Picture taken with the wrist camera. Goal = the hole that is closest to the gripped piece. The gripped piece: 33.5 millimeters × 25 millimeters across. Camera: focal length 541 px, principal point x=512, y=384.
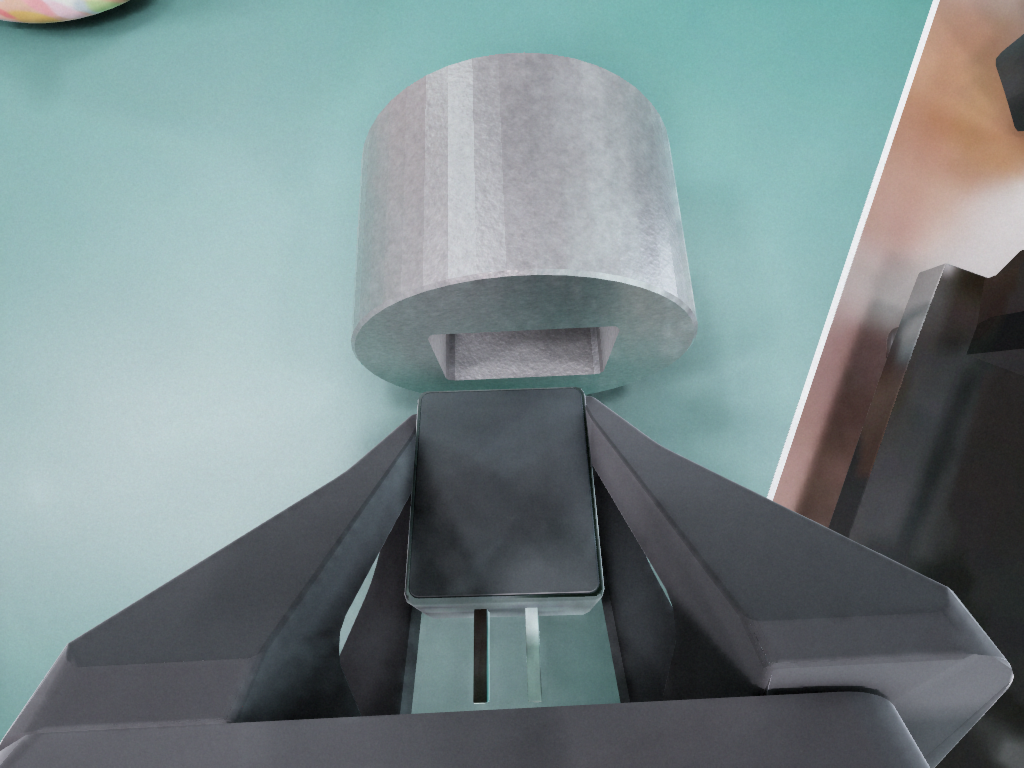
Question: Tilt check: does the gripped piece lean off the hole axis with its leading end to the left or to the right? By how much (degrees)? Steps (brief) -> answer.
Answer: Leading end at x=503, y=412
50 mm back along its center line: x=507, y=671
If it were straight, that would be at x=511, y=666
The difference has a component of 3.2 px to the left
At about 5.48 px/mm, that's 3.2 / 5.48 = 0.6 mm
Its rear end leans asin(0.6 / 50) = 1° that way, so its leading end points to the right
Final answer: 1° right

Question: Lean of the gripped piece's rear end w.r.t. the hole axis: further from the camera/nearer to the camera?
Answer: nearer

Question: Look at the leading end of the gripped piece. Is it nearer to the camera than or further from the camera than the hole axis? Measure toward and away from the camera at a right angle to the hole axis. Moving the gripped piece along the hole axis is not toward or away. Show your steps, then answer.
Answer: Leading end at x=503, y=412, hole at x=524, y=356
Gap along the axis ≈ 7.8 mm
Pushed straight in, it lands at x=502, y=379
Its miss has a component of 21.6 px further from the camera
Scale that way ≈ 1.59 px/mm
Offset = 21.6 / 1.59 = 13.6 mm
Final answer: further

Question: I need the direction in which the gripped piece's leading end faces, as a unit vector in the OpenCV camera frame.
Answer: [-0.02, -0.88, 0.48]
